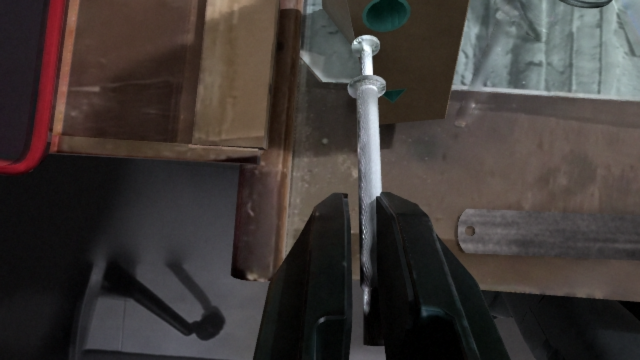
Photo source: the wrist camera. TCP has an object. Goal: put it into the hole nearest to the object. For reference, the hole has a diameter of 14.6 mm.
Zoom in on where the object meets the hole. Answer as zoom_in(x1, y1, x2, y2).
zoom_in(270, 0, 460, 190)
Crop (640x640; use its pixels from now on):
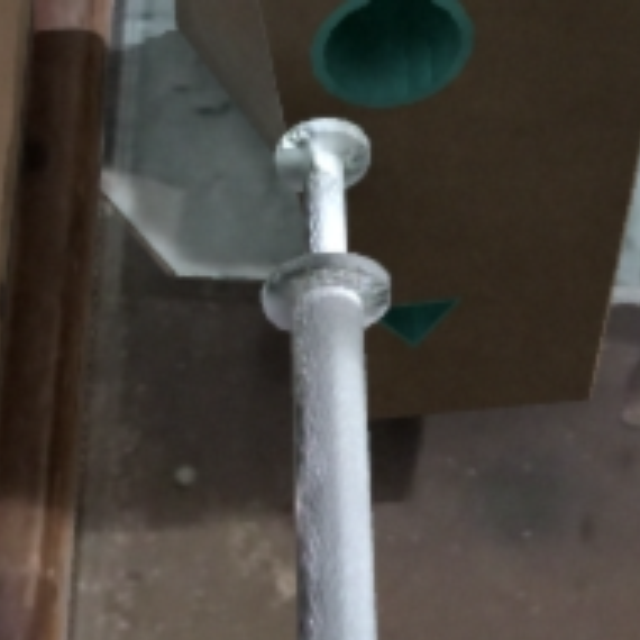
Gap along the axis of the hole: 13 mm
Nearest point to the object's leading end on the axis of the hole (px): (396, 146)
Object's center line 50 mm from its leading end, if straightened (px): (333, 595)
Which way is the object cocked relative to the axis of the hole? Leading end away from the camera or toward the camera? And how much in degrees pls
Away, 1 deg
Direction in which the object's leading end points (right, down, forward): [0.02, -0.95, 0.33]
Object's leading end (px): (322, 151)
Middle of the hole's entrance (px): (391, 50)
